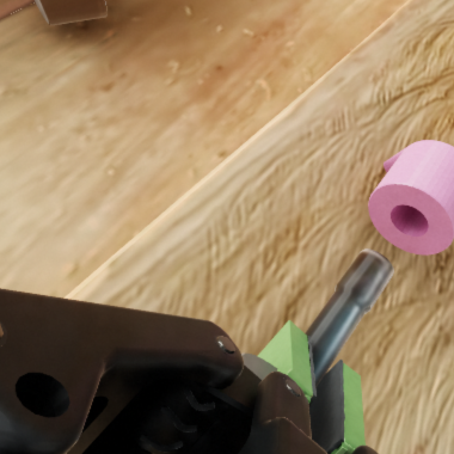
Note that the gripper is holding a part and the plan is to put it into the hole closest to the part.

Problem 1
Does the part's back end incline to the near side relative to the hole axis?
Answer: No
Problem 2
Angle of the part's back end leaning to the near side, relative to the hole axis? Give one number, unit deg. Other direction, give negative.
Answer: -10
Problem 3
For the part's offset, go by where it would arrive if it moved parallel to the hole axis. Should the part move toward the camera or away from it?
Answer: toward
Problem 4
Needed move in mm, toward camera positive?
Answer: 8.4 mm
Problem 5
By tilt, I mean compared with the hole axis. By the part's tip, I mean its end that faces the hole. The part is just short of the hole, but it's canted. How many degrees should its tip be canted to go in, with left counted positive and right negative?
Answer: +2°
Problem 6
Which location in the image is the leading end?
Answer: (377,261)
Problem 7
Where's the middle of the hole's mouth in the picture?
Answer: (409,221)
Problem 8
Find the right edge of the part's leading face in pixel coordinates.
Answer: (394,273)
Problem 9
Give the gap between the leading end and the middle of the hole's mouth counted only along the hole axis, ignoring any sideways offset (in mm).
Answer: 17.7
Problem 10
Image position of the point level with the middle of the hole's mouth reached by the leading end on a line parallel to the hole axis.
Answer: (397,230)
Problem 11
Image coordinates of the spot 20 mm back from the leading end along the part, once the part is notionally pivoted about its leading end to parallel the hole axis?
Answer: (352,302)
